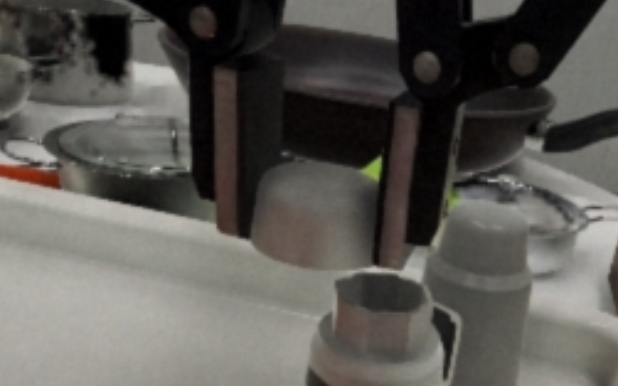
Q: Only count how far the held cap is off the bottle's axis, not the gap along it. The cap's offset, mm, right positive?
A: -16.1 mm
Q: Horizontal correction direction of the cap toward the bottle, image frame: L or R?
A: R
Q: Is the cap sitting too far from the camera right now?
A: No
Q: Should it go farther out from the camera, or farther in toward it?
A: Farther out from the camera, 6.2 mm.
